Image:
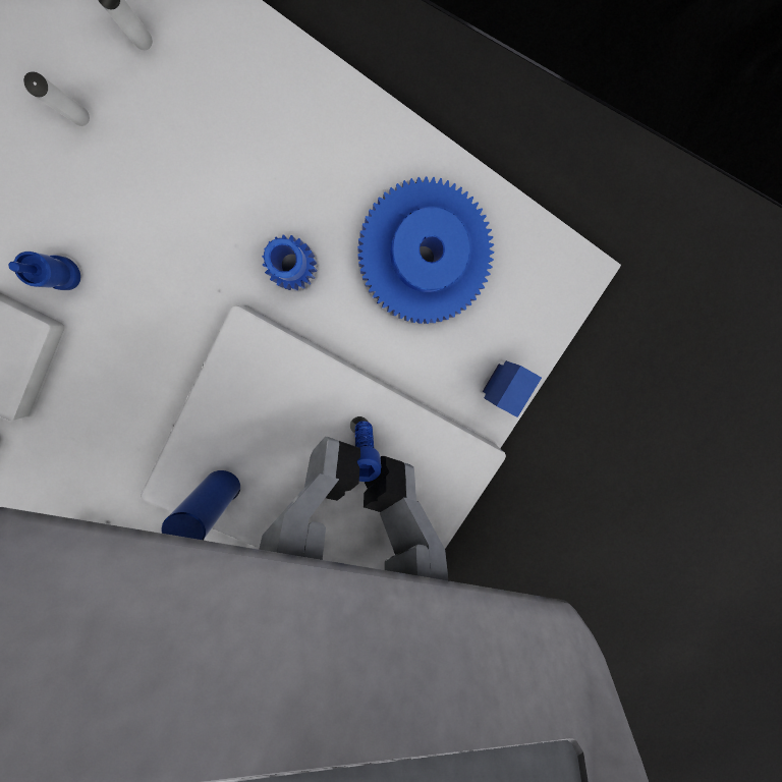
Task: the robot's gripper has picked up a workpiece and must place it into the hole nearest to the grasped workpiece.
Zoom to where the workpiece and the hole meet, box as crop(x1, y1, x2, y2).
crop(310, 370, 420, 480)
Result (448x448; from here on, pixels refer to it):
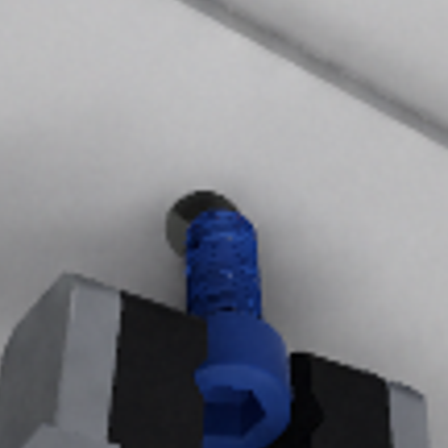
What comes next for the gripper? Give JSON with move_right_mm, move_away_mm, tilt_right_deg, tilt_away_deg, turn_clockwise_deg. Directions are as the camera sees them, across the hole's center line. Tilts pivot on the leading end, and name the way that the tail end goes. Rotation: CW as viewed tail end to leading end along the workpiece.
{"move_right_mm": -2.0, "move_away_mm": 0.2, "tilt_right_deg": -1, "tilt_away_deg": -20, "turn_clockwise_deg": 0}
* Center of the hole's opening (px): (203, 227)
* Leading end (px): (220, 234)
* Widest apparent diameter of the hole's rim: 76 px
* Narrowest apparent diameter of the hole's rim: 72 px
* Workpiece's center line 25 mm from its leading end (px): (226, 388)
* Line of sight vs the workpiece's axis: 38 deg
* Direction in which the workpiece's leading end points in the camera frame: [-0.09, -0.53, 0.84]
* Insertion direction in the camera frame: [-0.09, -0.21, 0.97]
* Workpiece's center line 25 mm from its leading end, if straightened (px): (221, 315)
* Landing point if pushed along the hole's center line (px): (220, 225)
